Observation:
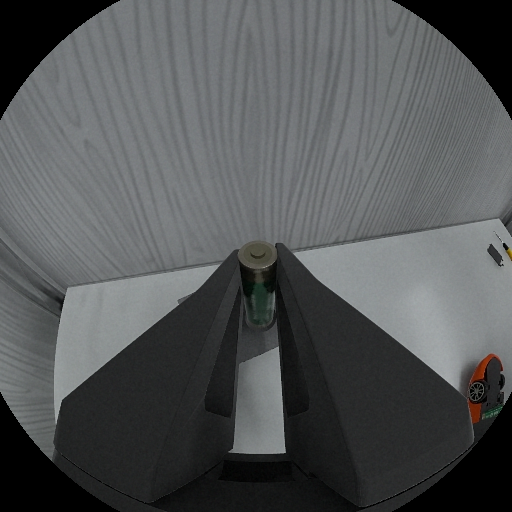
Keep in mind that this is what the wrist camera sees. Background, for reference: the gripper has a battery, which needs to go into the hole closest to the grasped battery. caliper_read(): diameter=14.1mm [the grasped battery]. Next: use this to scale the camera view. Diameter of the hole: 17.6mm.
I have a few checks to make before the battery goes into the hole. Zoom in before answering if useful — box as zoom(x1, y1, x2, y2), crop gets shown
zoom(180, 240, 340, 400)
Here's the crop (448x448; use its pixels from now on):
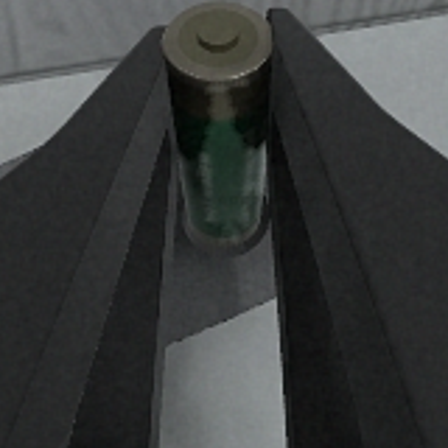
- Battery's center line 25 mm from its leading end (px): (221, 144)
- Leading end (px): (224, 215)
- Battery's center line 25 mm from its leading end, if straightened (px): (224, 221)
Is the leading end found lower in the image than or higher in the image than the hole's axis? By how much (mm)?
0.1 mm higher
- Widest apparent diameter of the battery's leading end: 73 px
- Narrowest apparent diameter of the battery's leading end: 64 px
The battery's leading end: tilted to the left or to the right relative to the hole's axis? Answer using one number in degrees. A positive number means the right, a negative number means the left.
1
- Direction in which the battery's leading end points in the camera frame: [0.03, 0.69, 0.72]
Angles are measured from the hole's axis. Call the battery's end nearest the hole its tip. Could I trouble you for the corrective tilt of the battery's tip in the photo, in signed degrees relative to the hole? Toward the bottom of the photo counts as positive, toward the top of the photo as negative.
-28°
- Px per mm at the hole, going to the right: 5.0
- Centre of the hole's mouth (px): (225, 215)
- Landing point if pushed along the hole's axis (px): (223, 214)
